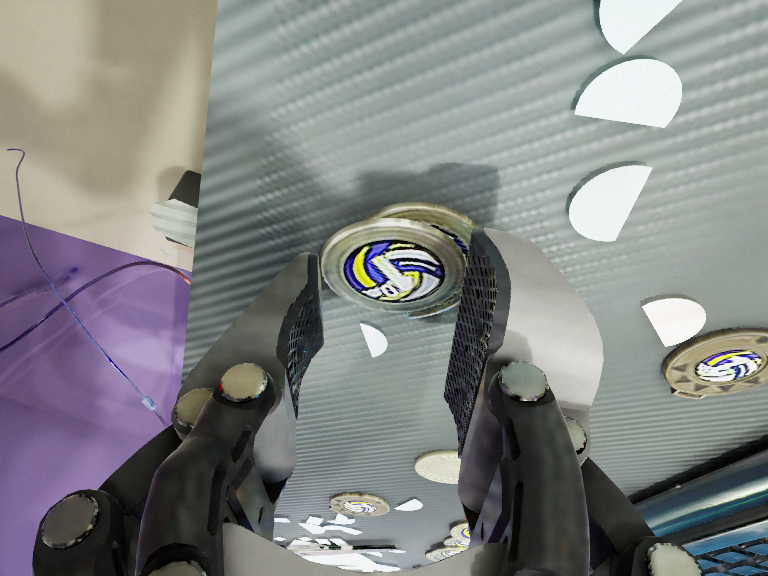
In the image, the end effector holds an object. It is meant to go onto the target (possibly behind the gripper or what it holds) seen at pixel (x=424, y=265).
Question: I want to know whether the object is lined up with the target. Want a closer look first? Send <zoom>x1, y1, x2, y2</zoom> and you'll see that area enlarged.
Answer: <zoom>220, 120, 550, 450</zoom>
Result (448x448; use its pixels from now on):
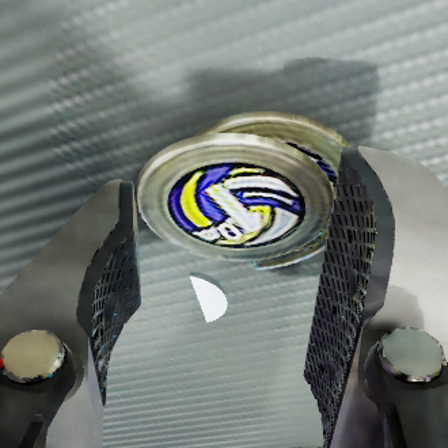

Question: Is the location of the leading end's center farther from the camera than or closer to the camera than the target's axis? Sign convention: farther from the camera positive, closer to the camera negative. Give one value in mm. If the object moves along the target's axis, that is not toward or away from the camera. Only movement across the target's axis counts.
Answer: -0.8

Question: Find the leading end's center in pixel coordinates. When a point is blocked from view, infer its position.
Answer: (240, 206)

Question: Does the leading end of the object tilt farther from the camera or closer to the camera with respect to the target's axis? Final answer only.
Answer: closer

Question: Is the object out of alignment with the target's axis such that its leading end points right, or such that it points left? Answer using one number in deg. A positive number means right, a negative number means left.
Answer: -1

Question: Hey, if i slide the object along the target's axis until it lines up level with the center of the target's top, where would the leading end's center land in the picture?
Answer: (241, 192)

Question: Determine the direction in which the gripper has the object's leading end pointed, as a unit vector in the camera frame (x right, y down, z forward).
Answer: [0.06, -0.81, 0.58]

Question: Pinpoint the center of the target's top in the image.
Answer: (277, 196)

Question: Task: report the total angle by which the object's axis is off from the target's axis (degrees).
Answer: 6
